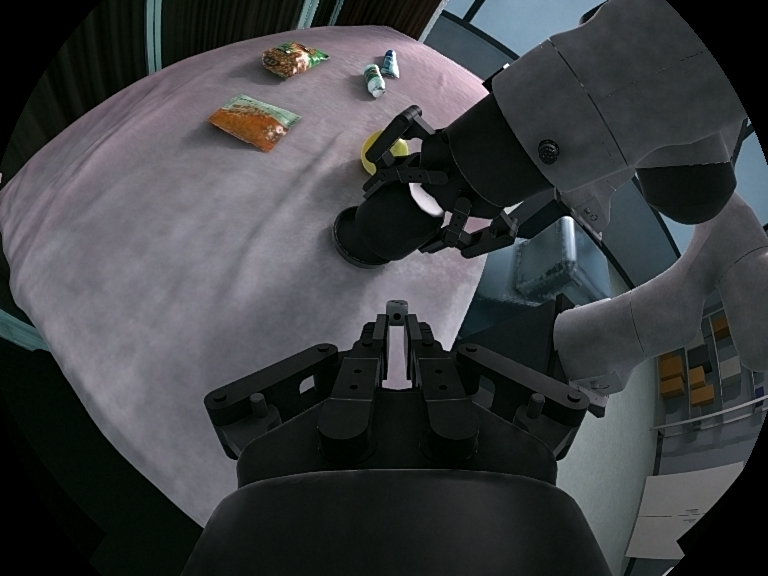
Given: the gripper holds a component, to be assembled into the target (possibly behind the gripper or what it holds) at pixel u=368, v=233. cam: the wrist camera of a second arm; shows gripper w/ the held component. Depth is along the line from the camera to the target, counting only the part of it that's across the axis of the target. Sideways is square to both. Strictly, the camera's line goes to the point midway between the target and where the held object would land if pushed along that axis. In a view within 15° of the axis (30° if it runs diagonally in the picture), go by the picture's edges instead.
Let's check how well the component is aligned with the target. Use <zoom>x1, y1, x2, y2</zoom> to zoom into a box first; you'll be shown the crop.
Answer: <zoom>320, 150, 460, 290</zoom>
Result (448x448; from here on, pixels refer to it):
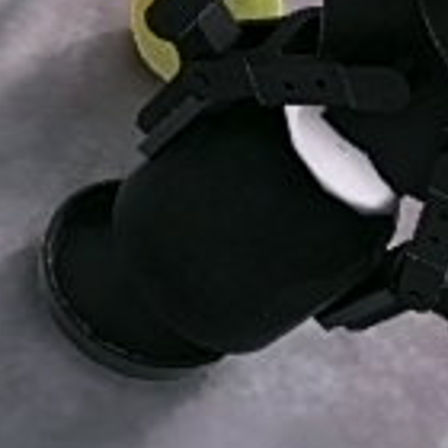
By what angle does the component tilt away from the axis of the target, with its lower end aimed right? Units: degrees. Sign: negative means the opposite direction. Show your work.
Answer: Lower end at (208, 252)
50 mm back along its center line: (305, 177)
If it were straight, that would be at (272, 160)
The difference has a component of 37.8 px right
At about 3.35 px/mm, that's 37.8 / 3.35 = 11.3 mm
Its upper end leans asin(11.3 / 50) = 13° that way, so its lower end points left
=> -13
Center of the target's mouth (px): (155, 266)
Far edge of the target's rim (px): (198, 202)
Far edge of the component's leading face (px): (244, 191)
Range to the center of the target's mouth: 32.3 cm
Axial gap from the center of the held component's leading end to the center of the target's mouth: 25.0 mm
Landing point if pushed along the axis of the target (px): (182, 290)
